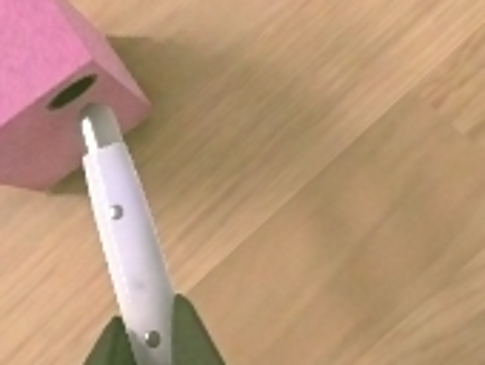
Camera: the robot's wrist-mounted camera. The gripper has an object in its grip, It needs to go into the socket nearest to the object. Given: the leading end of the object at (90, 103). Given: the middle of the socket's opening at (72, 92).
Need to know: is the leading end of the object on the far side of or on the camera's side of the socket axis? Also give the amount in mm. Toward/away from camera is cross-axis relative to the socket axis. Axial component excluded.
Can't tell exactly from this view: somewhere between 0.0 mm and 11.0 mm to the far side. I'd look again from closer, or from another side.
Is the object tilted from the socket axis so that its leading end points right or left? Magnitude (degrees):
15 degrees right
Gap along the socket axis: 5.0 mm
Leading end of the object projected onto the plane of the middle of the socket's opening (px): (81, 90)
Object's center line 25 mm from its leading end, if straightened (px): (135, 173)
